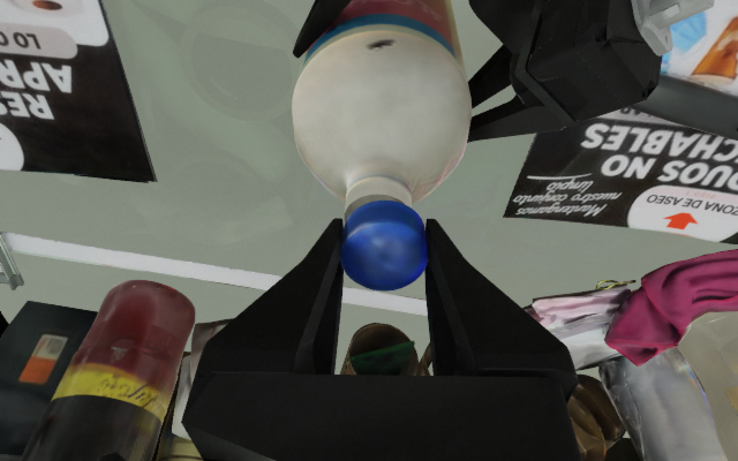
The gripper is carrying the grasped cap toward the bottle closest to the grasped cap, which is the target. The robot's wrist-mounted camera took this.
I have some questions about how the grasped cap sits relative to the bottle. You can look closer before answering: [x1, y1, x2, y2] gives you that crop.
[310, 130, 450, 270]
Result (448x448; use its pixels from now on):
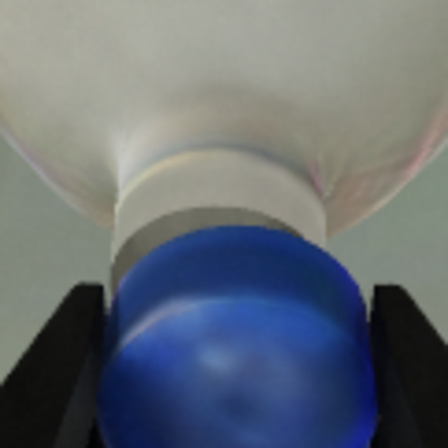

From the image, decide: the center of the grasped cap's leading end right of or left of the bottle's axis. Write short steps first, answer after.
Leading end at (237, 332), bottle at (218, 286)
Gap along the axis ≈ 7.1 mm
Pushed straight on, it lands at (238, 286)
Its miss has a component of 20.1 px right
Scale that way ≈ 9.02 px/mm
Offset = 20.1 / 9.02 = 2.2 mm
Answer: right

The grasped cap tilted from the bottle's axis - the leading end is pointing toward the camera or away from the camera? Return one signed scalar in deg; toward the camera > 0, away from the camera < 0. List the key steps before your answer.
Leading end at (237, 332)
10 mm back along its center line: (237, 394)
If it were straight, that would be at (236, 403)
The difference has a component of 8.9 px toward the camera
At about 6.35 px/mm, that's 8.9 / 6.35 = 1.4 mm
Its tail end leans asin(1.4 / 10) = 8° that way, so its leading end points away from the camera
Answer: -8
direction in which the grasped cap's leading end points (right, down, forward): [0.03, -0.62, 0.78]
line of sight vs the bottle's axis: 45°
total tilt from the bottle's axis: 8°
